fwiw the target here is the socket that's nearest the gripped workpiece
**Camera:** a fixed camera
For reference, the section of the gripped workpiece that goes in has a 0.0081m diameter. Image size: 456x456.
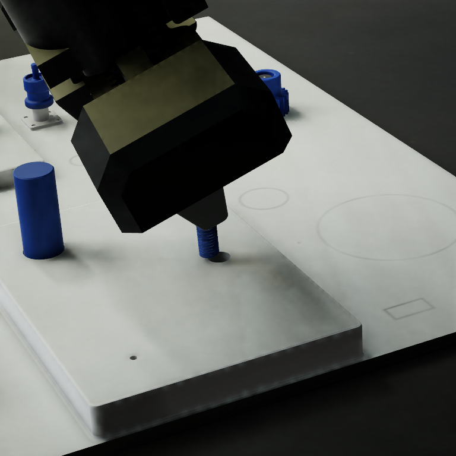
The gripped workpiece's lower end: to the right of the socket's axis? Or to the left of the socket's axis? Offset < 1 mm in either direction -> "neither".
left
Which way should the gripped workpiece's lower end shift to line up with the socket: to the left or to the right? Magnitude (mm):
right, 4 mm
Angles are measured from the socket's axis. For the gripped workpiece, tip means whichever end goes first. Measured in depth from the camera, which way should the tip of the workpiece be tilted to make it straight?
Toward the camera
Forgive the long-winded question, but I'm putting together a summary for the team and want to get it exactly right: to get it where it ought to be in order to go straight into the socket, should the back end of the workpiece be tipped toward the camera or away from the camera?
Away
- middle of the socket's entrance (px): [219, 256]
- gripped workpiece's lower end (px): [209, 252]
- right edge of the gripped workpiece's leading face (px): [219, 251]
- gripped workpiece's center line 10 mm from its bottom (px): [207, 231]
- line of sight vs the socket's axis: 62°
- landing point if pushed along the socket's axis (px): [209, 257]
